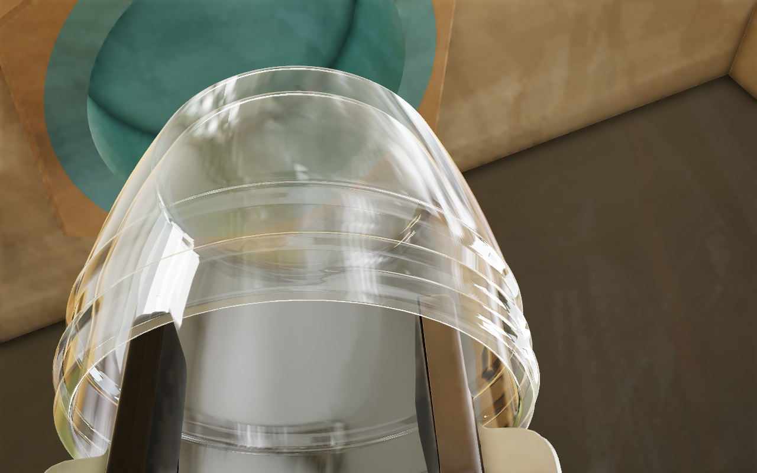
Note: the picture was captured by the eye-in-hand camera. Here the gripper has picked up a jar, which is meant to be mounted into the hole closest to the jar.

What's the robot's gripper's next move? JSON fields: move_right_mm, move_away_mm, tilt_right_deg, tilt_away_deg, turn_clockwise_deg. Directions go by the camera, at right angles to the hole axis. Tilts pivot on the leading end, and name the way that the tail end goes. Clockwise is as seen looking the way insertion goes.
{"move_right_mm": 0.0, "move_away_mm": -1.9, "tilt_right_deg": 20, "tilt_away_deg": 8, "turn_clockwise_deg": 0}
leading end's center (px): (301, 177)
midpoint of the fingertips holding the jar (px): (300, 322)
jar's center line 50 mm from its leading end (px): (299, 362)
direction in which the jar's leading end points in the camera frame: [-0.06, -0.75, 0.66]
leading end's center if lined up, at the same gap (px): (299, 172)
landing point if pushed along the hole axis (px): (260, 100)
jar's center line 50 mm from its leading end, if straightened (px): (392, 347)
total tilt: 21 deg
